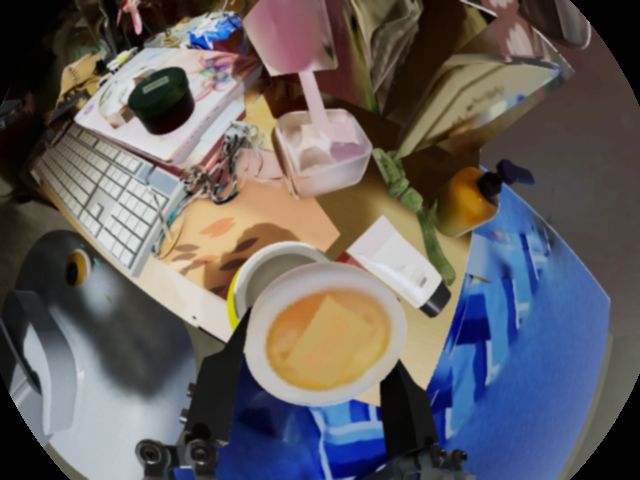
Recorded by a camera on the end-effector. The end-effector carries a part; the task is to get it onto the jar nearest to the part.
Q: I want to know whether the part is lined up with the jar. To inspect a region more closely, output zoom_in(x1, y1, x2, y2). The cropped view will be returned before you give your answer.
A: zoom_in(120, 140, 450, 470)
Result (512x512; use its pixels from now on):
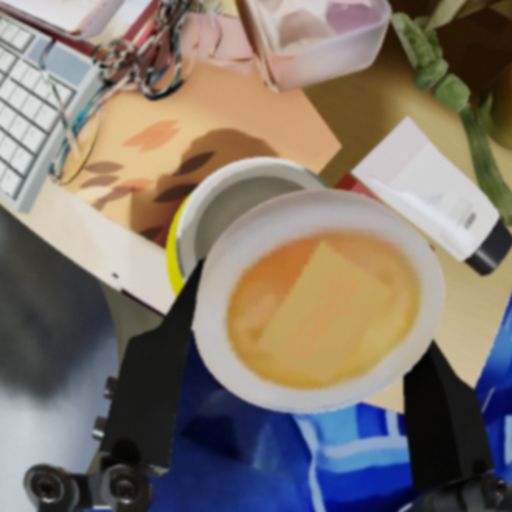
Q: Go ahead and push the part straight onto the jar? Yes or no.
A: No. Tilt the part's back end 6° to the left and 26° toward the top of the picture, pivoting on its bottom. Shift the part 16 mm to the left and 17 mm toward the top of the picture. Then slide it straight on.
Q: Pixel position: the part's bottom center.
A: [316, 299]
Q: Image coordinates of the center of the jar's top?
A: [264, 244]
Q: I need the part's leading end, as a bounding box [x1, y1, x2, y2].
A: [197, 188, 422, 382]
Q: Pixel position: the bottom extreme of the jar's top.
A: [263, 334]
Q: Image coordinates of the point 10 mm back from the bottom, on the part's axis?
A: [323, 318]
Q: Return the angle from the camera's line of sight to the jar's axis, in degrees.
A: 3°
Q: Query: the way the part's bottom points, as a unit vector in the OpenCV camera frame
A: [-0.18, -0.17, 0.97]
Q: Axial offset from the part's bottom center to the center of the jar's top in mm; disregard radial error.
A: Unclear when looking along the axis: roughly 13 to 27 mm. A look from the side would help.
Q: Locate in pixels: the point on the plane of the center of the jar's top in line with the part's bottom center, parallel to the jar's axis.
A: [310, 294]
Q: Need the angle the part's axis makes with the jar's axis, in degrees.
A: 26°
